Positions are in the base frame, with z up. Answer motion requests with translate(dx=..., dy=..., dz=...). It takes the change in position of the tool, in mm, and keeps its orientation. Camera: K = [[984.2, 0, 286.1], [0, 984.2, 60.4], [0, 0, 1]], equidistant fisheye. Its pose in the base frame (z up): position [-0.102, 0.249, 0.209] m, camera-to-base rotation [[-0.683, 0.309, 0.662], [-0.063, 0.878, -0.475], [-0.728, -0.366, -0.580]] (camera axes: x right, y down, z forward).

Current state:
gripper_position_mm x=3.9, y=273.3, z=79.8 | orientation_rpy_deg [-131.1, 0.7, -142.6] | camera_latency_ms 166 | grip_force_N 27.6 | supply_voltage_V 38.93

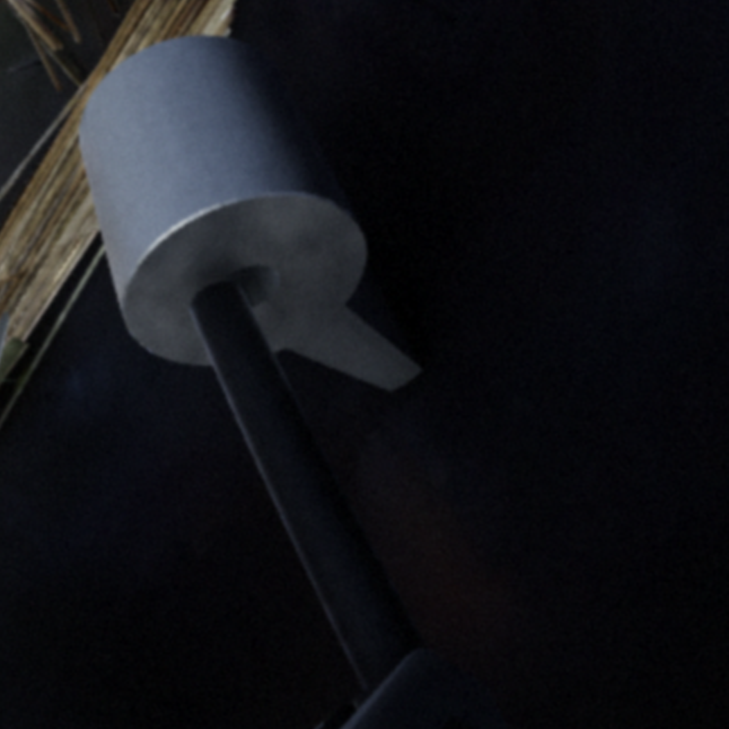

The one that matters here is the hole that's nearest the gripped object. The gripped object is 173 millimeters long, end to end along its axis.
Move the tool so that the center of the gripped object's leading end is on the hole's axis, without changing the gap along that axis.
translate(dx=-1.7, dy=-1.1, dz=-9.6)

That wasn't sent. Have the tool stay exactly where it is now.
translate(dx=0.0, dy=0.0, dz=0.0)
